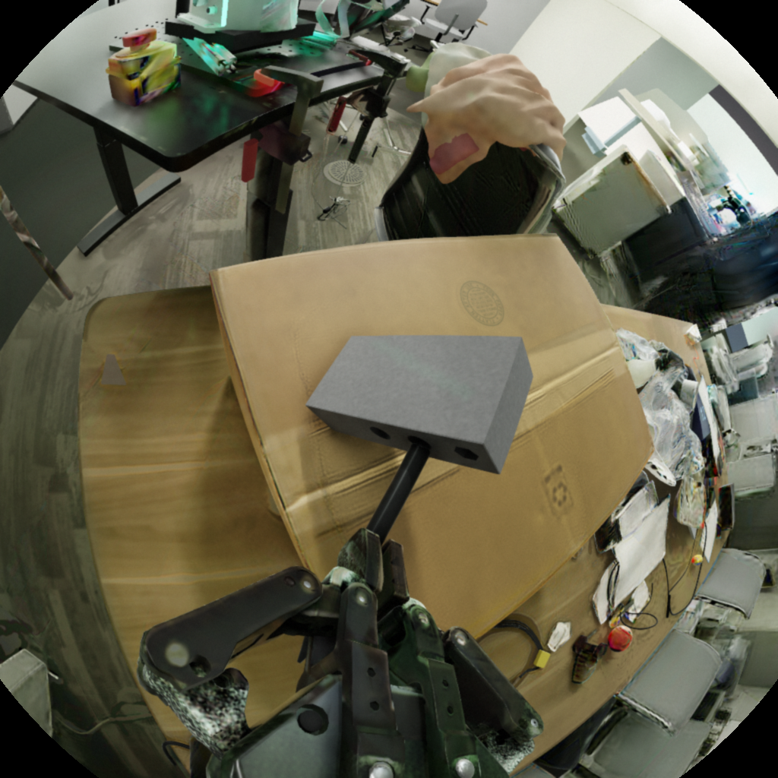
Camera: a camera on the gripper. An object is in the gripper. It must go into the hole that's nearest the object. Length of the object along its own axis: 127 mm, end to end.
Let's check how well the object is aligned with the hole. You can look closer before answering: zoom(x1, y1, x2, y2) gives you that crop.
zoom(340, 410, 460, 530)
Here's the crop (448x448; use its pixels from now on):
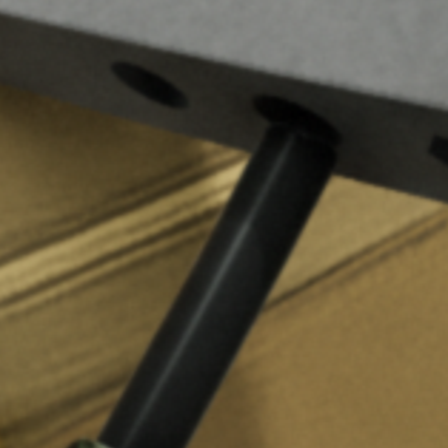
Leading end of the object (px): (306,136)
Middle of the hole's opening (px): (296,121)
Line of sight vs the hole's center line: 72°
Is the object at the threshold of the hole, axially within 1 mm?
Yes
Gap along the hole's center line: 1 mm
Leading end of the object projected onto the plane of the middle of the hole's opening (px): (309,131)
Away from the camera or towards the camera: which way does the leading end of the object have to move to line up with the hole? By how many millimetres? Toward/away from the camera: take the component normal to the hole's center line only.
Towards, 2 mm
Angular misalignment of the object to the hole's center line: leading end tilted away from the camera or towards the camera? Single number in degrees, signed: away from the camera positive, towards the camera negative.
-3
